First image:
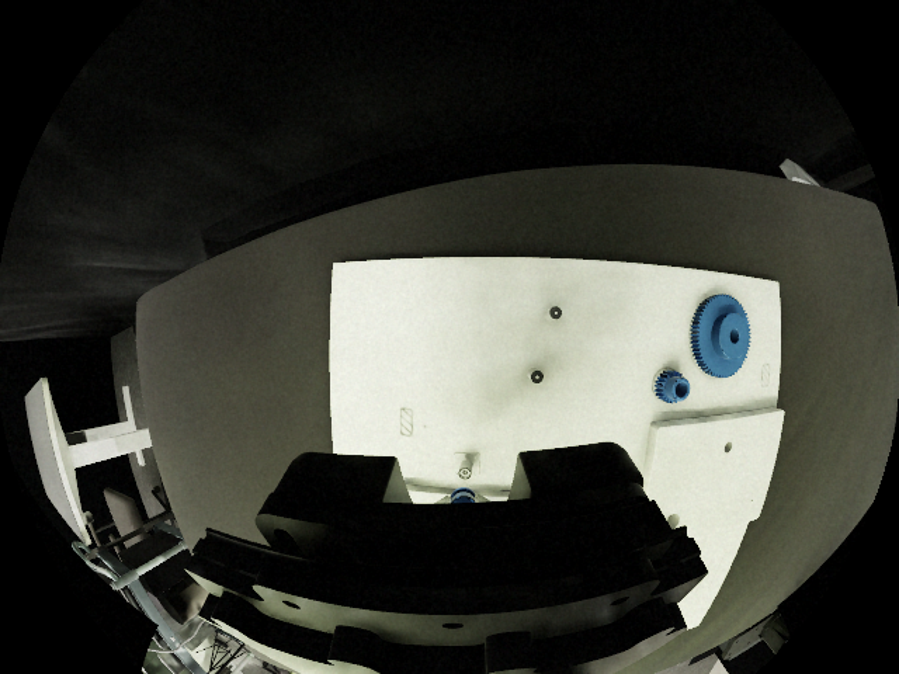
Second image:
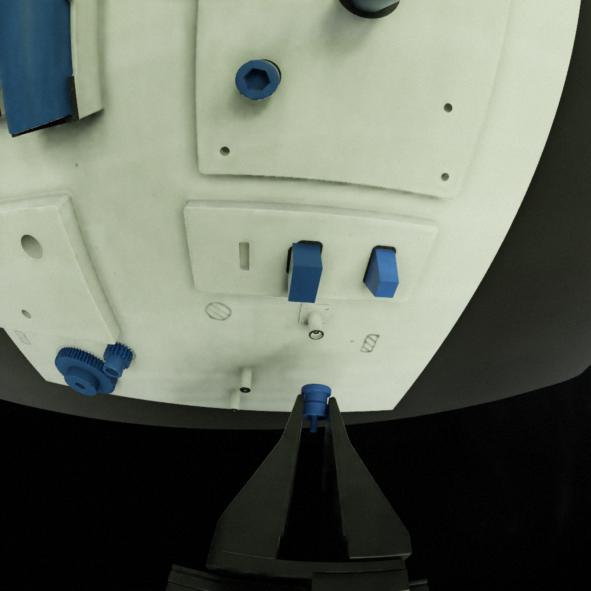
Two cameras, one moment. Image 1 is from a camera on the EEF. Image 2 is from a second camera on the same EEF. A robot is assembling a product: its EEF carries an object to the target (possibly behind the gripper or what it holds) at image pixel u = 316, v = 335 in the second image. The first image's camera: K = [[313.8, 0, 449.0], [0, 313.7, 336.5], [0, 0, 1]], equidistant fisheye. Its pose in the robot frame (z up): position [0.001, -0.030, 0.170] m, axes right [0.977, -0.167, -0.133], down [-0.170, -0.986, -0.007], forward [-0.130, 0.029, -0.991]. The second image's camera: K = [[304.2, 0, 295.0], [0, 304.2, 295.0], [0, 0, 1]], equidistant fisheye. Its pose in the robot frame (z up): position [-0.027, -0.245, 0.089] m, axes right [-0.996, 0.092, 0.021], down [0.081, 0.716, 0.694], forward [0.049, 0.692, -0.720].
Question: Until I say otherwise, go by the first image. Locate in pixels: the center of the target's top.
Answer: [464, 474]
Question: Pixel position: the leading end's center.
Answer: [463, 499]
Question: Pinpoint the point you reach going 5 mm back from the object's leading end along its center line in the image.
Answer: [463, 502]
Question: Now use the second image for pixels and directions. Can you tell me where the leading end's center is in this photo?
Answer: [316, 388]
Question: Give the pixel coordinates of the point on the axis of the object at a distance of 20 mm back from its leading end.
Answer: [313, 428]
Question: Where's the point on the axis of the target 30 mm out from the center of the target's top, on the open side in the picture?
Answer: [320, 382]
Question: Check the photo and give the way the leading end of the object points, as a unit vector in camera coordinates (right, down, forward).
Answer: [0.09, -0.81, 0.58]
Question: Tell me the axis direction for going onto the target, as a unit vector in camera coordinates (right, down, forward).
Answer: [-0.02, -0.69, 0.72]
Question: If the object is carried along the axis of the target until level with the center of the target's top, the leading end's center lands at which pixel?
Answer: [312, 335]
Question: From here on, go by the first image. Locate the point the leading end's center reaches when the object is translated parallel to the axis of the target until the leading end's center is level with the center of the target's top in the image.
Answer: [468, 474]
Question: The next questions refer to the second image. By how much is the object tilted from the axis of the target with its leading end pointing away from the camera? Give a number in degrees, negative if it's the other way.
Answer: -10
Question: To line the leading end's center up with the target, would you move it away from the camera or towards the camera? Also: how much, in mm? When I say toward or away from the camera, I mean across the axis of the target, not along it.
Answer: 0 mm
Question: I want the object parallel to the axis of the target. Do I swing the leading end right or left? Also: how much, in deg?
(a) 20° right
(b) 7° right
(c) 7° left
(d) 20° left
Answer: c
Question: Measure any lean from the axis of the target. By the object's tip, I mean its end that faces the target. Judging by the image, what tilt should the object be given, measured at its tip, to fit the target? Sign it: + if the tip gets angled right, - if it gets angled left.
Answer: -7°
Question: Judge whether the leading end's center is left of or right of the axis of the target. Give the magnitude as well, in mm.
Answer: left, 2 mm
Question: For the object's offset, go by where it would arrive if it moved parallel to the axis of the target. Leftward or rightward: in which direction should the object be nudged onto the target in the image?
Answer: Rightward
